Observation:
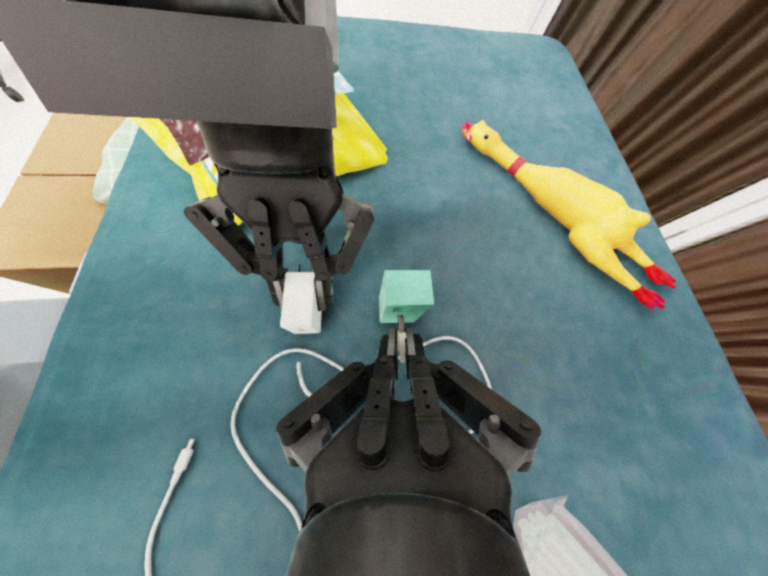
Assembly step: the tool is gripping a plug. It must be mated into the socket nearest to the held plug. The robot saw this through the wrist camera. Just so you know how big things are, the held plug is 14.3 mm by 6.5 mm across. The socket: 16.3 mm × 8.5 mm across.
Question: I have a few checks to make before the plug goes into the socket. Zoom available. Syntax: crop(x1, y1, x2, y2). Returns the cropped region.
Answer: crop(330, 290, 430, 390)
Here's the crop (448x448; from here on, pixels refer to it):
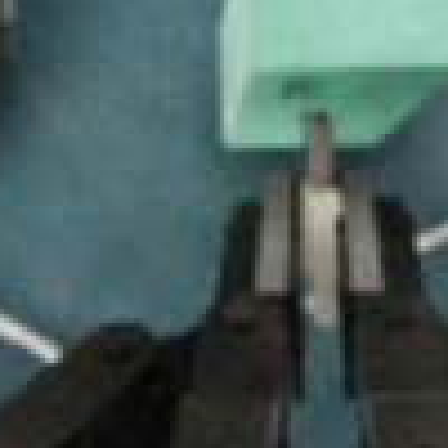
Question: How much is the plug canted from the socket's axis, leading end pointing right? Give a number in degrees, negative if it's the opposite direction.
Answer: +1
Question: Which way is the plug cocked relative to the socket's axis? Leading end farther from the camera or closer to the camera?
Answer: closer
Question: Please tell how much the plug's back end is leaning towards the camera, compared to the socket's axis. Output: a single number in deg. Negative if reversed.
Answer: -20
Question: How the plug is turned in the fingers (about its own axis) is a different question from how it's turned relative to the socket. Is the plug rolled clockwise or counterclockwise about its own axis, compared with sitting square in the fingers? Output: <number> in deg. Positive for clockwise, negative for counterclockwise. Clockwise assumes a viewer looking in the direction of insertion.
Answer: +6
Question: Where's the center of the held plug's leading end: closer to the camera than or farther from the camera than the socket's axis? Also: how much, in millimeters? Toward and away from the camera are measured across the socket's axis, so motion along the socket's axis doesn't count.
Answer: Can't tell exactly from this view: probably between 9 mm closer and 7 mm farther. A closer look or another angle would help.
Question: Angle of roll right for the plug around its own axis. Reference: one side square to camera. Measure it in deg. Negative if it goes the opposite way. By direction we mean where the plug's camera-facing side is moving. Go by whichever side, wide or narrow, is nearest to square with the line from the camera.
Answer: +5
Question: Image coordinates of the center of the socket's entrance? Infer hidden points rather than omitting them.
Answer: (305, 87)
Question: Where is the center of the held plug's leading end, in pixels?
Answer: (316, 117)
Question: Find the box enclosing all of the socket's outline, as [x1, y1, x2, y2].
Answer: [277, 76, 335, 97]
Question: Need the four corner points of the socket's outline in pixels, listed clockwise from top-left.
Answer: (287, 76), (335, 76), (321, 97), (277, 97)
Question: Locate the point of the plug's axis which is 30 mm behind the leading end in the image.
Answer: (323, 283)
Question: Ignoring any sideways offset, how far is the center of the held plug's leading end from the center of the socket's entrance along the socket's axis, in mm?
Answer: 6 mm
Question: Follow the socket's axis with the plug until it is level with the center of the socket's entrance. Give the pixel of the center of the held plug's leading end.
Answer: (314, 83)
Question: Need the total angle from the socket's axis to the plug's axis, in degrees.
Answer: 20 degrees
